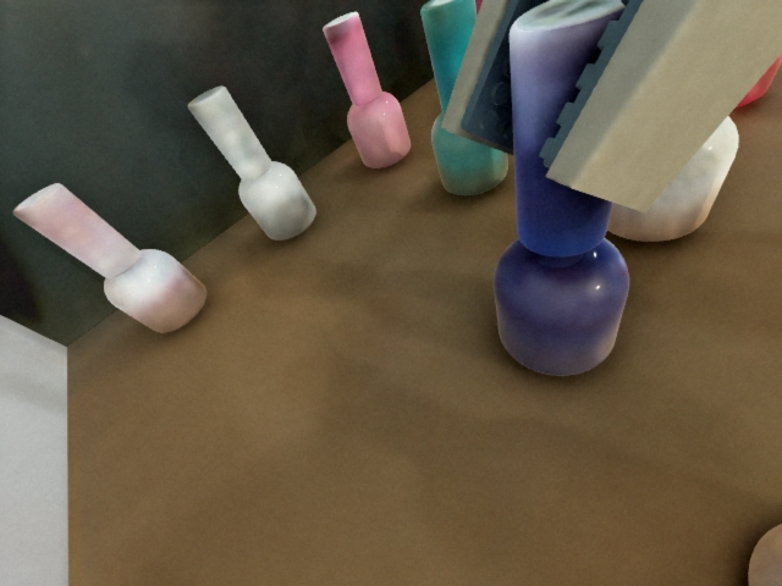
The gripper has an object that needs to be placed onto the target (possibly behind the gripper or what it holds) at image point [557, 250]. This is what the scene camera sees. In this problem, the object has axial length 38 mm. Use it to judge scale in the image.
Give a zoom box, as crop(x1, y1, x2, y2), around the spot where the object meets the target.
crop(322, 0, 782, 460)
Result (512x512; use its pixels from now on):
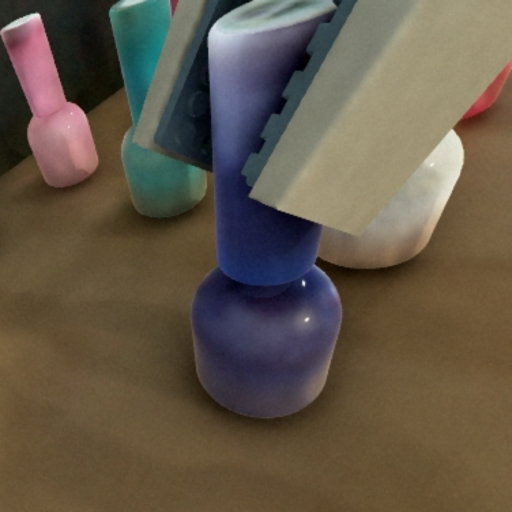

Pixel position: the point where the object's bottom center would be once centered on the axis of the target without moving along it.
[263, 258]

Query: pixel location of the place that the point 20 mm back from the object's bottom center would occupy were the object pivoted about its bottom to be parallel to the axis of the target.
[270, 155]

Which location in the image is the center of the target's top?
[262, 279]

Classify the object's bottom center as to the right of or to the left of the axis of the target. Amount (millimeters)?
0 mm

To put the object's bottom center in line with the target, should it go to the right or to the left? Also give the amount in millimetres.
0 mm

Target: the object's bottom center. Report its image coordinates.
[264, 256]

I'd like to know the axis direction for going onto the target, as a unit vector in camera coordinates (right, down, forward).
[0.32, 0.62, 0.72]

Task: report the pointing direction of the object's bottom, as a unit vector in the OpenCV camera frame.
[0.30, 0.63, 0.71]

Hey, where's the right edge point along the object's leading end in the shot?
[316, 255]

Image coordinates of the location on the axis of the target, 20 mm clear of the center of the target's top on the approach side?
[267, 189]

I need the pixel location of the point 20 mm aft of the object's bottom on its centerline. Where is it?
[272, 153]

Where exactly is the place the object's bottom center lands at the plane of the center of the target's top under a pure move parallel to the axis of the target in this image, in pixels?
[262, 277]
